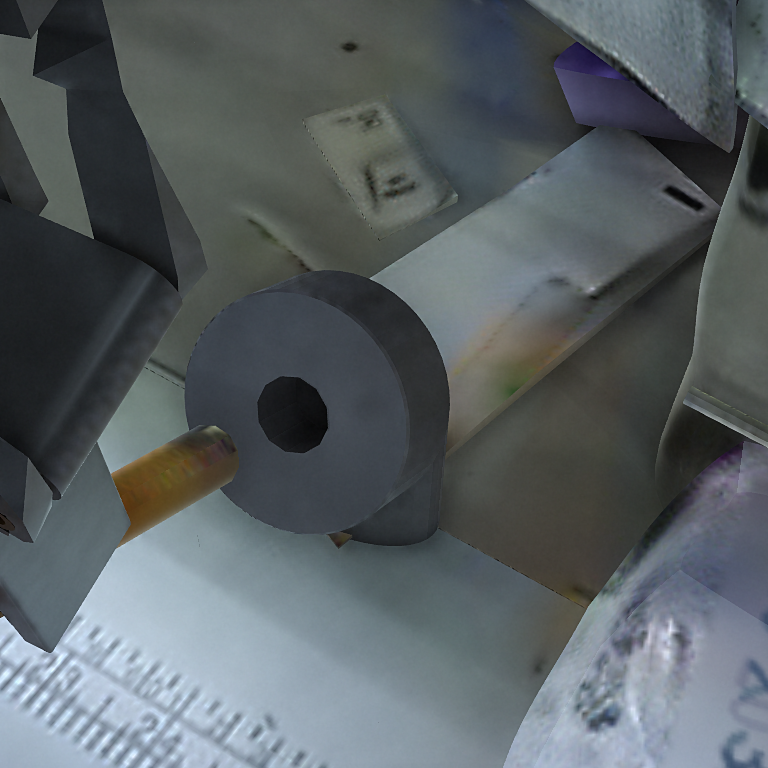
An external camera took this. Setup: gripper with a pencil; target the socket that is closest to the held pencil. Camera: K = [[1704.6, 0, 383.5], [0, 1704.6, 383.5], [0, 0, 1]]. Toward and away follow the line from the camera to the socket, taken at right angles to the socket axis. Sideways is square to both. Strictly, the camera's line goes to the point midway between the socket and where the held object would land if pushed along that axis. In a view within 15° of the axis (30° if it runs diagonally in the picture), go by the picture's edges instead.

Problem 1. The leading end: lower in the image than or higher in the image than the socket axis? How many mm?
0.7 mm higher
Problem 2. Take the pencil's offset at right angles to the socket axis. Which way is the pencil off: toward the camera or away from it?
Toward the camera, 2.8 mm.
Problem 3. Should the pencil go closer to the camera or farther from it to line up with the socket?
Farther
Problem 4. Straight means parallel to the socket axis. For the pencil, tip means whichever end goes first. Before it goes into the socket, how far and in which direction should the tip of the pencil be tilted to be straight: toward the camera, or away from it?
5° toward the camera
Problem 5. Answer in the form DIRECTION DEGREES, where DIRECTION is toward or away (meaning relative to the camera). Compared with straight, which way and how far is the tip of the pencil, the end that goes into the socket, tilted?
away 5
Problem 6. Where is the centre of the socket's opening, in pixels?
x=292, y=414
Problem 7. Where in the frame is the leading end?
x=212, y=454
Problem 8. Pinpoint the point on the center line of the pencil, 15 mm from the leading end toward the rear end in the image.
x=172, y=477
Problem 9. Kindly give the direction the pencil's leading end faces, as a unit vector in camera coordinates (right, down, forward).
[0.35, -0.21, 0.91]
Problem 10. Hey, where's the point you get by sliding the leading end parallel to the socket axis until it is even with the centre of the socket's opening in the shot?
x=301, y=405
